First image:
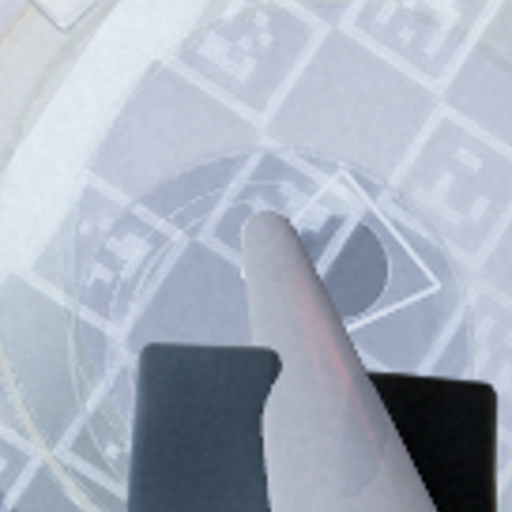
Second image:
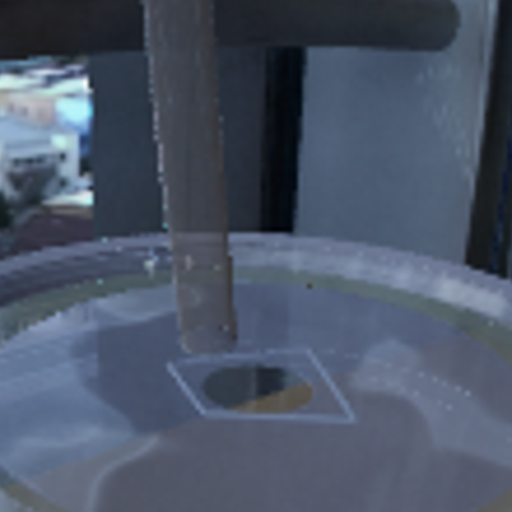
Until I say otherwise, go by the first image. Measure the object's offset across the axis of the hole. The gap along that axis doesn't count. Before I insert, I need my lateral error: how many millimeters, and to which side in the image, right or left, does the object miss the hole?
8.4 mm, left
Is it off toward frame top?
Yes
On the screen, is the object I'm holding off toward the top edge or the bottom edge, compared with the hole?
top
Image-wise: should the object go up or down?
Down
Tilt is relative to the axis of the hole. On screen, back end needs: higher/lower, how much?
Higher, 10°
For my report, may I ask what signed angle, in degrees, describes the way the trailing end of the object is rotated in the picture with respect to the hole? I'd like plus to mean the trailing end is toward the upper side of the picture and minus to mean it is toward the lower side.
-10°
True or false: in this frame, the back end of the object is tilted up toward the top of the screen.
False
